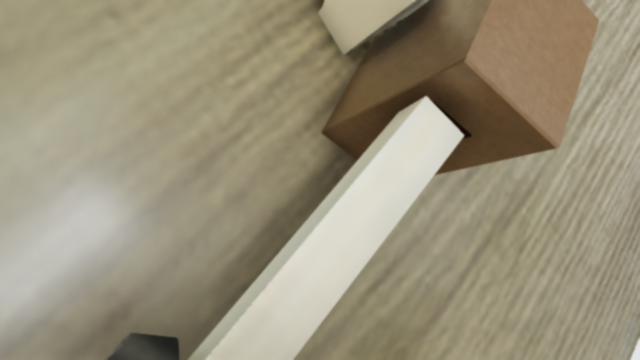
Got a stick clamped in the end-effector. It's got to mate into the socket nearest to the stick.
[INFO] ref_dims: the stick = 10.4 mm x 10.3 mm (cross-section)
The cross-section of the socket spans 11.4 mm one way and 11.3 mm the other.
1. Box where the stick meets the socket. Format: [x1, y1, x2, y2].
[300, 20, 640, 360]
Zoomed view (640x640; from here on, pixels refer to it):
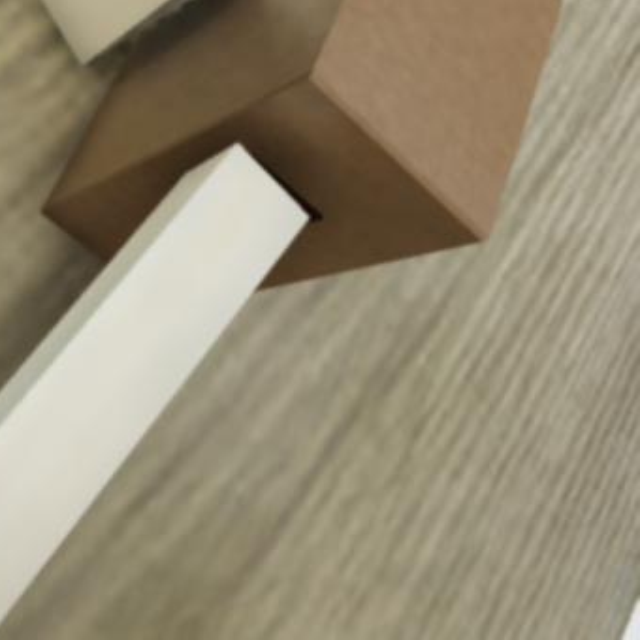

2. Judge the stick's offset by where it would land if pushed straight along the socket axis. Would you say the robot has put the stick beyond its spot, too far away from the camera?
No

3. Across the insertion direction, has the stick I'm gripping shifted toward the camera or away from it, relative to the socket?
It has shifted toward the camera.

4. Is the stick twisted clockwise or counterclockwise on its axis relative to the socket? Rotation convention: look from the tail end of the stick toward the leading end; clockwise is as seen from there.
counterclockwise

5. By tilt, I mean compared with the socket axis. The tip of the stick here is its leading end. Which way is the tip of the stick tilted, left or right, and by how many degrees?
Right, 12 degrees

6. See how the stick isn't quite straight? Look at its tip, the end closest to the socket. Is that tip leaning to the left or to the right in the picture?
Right
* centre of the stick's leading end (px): (245, 193)
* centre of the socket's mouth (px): (251, 200)
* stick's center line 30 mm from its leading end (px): (62, 419)
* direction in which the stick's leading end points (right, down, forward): [0.62, -0.72, 0.31]
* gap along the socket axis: 3 mm
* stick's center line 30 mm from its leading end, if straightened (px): (125, 458)
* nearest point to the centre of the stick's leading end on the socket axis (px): (240, 223)
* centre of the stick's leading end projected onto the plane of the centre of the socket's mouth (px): (256, 168)
